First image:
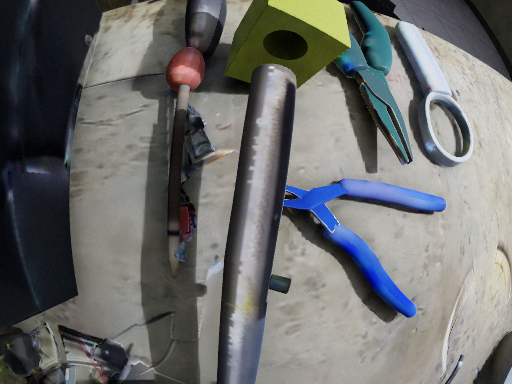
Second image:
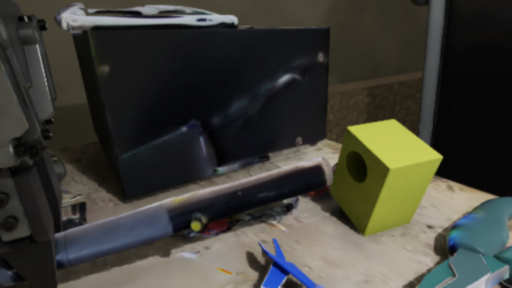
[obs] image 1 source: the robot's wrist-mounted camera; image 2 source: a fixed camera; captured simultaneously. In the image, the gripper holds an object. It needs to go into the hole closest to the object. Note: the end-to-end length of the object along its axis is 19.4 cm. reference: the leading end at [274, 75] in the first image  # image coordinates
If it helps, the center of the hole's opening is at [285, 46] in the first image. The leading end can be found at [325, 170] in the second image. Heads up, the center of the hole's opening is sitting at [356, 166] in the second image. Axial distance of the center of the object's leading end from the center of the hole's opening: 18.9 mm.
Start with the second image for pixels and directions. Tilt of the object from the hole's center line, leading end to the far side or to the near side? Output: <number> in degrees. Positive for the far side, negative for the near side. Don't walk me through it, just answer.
-2.3

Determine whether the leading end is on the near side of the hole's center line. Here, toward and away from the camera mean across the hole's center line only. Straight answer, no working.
no

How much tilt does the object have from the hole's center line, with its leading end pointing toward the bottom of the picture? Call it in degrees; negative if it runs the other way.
-4.0

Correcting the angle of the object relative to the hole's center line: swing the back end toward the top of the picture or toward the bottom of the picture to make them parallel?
up
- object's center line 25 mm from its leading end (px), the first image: [267, 131]
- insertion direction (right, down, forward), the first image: [0.11, -0.98, 0.15]
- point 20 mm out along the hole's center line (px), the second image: [327, 173]
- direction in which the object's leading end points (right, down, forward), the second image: [0.93, -0.23, 0.30]
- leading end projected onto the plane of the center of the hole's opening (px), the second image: [352, 165]
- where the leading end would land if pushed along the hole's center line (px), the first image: [277, 44]

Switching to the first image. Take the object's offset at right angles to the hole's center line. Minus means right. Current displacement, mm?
4 mm

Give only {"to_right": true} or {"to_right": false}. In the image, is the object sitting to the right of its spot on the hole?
{"to_right": false}
